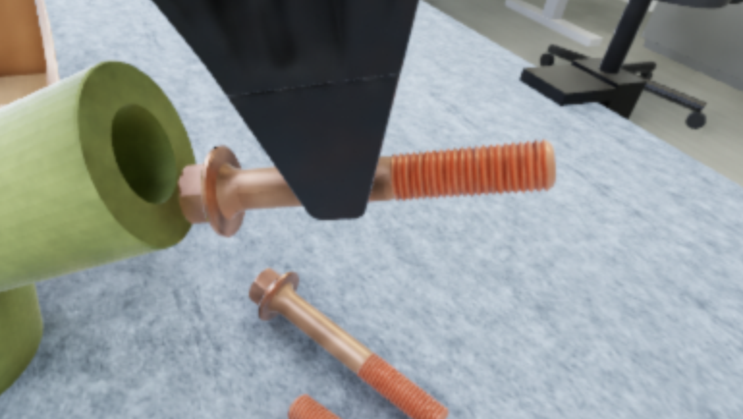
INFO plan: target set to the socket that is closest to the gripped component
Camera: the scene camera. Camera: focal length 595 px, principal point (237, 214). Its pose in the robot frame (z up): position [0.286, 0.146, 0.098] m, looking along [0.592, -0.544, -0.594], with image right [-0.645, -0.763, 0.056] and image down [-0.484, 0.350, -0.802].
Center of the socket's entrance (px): (146, 153)
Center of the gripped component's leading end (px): (191, 194)
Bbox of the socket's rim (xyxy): [111, 103, 176, 203]
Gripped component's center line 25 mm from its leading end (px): (294, 185)
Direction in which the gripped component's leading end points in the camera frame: [-0.91, 0.06, 0.42]
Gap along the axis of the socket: 4.1 mm
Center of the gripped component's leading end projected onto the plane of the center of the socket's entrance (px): (177, 198)
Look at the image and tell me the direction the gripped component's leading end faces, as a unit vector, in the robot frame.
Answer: [0.80, 0.48, -0.34]
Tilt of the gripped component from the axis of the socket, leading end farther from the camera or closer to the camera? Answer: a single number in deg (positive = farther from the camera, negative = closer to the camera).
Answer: 0
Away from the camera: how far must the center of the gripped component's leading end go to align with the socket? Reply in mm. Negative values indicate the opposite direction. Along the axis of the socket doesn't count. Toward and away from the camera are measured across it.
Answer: -6.4
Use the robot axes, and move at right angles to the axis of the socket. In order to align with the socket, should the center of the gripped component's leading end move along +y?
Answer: Yes
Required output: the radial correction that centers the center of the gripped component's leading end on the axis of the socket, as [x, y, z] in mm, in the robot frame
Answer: [4.7, 5.0, 11.6]
